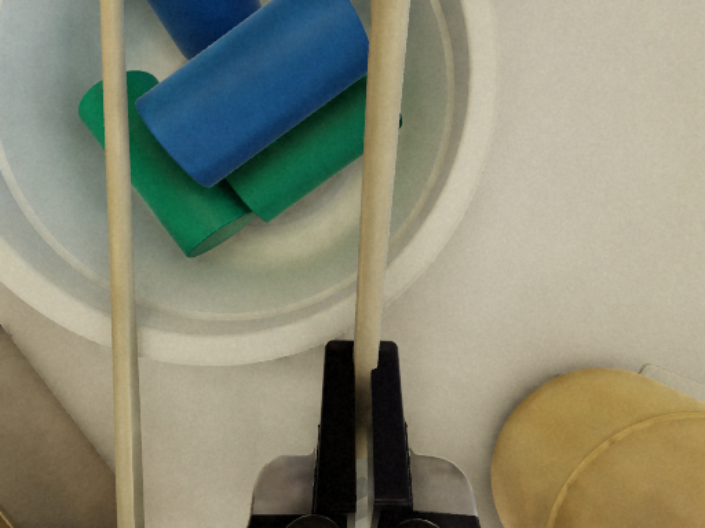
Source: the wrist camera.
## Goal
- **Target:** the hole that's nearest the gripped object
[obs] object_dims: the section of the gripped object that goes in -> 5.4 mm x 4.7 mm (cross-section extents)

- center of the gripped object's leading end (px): (358, 451)
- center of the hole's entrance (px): (359, 488)
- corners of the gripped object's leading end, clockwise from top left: (348, 445), (367, 443), (369, 459), (350, 460)
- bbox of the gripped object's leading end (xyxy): [348, 443, 369, 460]
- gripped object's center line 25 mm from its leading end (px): (363, 392)
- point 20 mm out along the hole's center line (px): (361, 438)
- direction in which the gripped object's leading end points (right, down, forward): [-0.03, 0.84, 0.54]
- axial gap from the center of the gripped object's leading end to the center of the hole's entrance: 14.6 mm
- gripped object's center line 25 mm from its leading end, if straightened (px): (362, 380)
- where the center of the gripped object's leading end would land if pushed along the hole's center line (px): (357, 488)
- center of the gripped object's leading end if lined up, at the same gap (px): (361, 452)

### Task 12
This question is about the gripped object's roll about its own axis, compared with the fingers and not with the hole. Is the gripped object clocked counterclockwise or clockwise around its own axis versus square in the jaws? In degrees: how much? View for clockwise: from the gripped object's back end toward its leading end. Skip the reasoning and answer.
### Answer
6° counterclockwise

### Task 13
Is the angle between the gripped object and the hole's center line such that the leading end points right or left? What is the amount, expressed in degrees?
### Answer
1° left

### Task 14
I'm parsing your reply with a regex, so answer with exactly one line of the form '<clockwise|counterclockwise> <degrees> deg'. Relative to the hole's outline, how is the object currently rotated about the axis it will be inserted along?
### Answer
clockwise 21 deg

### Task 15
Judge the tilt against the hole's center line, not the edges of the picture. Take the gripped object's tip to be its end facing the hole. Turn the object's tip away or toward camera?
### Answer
toward
